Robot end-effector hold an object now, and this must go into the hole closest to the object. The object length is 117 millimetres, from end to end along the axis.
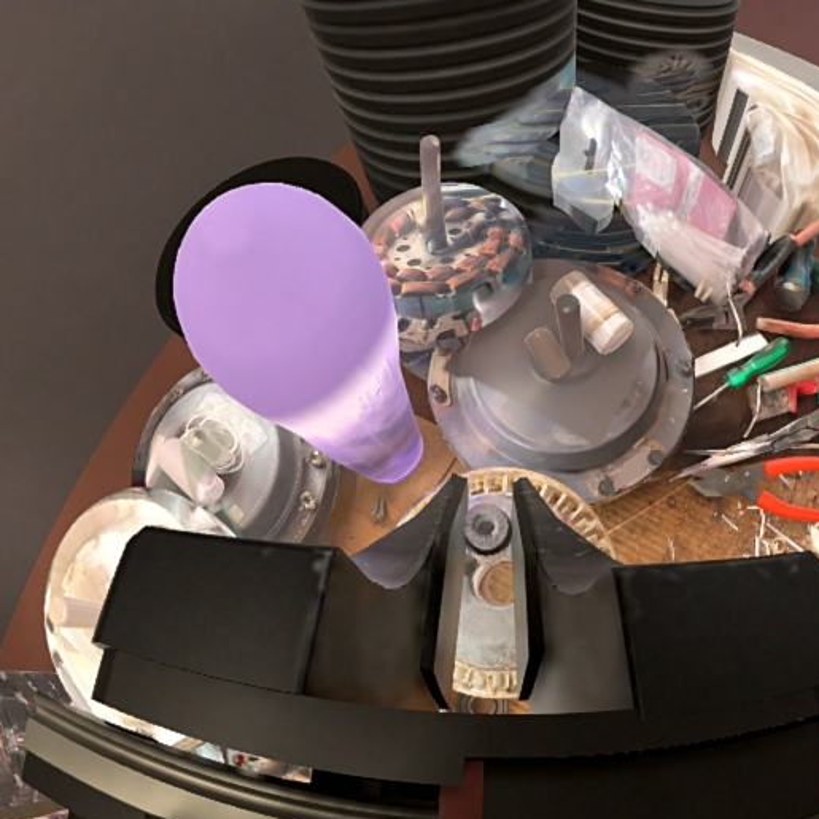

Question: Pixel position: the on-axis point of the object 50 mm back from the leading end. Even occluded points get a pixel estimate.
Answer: x=488, y=545

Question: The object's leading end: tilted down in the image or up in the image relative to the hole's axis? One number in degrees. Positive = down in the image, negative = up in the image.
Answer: -1

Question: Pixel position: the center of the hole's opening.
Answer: x=497, y=582

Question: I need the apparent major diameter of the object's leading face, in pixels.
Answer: 28 px

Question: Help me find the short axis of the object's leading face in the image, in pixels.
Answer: 28 px

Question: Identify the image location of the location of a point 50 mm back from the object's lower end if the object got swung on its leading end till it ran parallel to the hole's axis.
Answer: x=477, y=543

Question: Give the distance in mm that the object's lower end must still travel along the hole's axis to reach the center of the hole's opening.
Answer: Can't tell exactly when looking along the axis: roughly 0 to 23 mm. A look from the side would settle it.

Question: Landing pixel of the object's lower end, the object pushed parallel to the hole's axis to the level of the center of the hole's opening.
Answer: x=491, y=555

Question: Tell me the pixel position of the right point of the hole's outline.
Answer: x=524, y=581

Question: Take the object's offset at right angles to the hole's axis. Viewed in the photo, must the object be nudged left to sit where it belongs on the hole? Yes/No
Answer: No

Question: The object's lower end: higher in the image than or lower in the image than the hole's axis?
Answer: Higher

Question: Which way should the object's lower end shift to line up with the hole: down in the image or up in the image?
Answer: Down

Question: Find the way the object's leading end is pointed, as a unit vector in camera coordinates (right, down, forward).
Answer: [0.02, 0.38, 0.93]

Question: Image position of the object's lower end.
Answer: x=488, y=553
